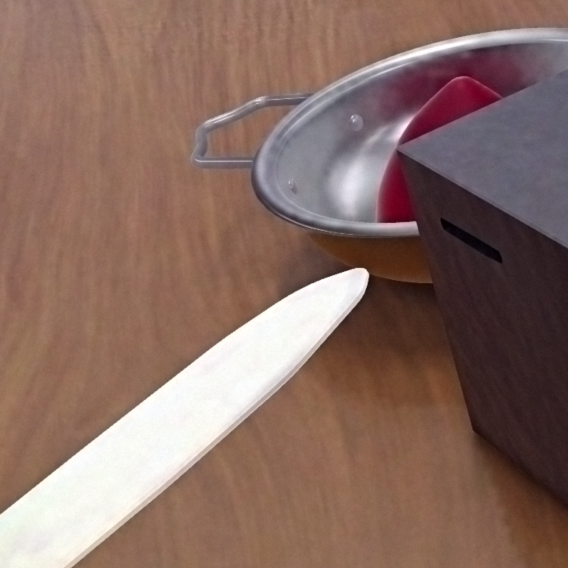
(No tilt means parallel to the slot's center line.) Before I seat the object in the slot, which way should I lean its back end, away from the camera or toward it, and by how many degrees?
Toward the camera, by 8 degrees.
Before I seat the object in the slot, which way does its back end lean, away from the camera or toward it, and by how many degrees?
Away from the camera, by 8 degrees.
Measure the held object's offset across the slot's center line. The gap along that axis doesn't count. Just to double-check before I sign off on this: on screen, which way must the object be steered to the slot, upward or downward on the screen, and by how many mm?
Downward, 3.0 mm
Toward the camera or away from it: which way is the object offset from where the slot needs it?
Toward
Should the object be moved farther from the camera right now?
Yes
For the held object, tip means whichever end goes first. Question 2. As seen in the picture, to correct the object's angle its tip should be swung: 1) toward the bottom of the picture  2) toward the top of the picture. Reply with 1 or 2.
1
